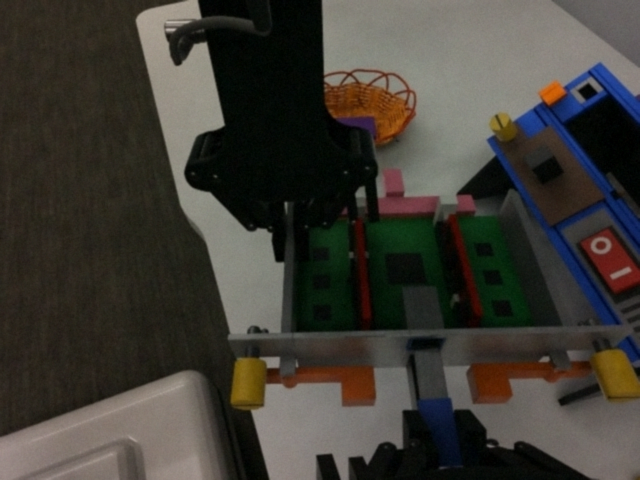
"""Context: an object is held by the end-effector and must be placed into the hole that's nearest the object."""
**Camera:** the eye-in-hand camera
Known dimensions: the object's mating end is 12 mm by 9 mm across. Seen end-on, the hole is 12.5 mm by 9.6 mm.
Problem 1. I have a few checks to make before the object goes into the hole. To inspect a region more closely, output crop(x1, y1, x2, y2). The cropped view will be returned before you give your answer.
crop(340, 310, 480, 450)
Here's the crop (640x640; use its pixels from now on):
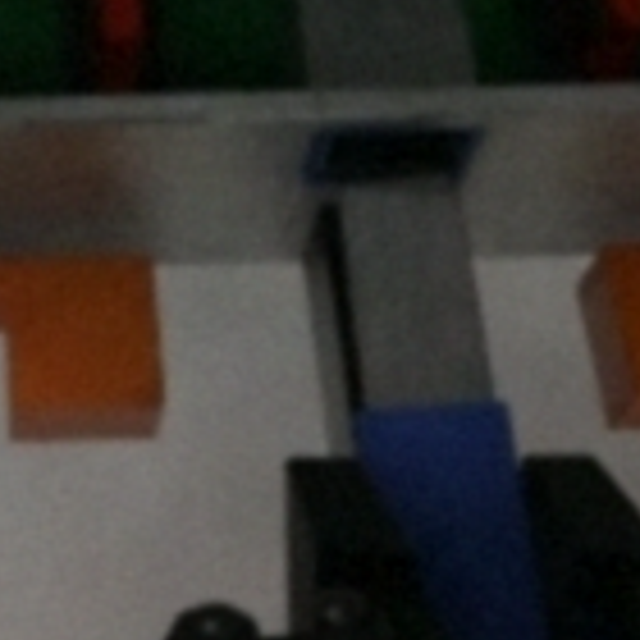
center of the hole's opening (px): (391, 157)
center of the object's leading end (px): (397, 189)
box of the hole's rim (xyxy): [321, 135, 465, 179]
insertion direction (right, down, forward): [0.00, -0.78, 0.62]
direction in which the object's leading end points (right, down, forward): [0.00, -0.81, 0.59]
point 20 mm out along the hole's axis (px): (424, 351)
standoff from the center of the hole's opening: 3.3 mm
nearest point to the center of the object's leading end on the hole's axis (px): (396, 187)
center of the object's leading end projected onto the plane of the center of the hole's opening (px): (392, 159)
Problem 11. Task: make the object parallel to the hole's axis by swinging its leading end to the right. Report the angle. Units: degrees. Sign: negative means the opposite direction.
-1
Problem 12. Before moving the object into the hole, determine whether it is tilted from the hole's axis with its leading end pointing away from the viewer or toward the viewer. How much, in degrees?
2° toward
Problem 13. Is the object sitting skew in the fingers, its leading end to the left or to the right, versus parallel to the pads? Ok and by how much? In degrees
0°
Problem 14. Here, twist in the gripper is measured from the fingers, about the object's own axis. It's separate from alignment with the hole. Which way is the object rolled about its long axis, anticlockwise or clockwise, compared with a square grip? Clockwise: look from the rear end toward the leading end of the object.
anticlockwise
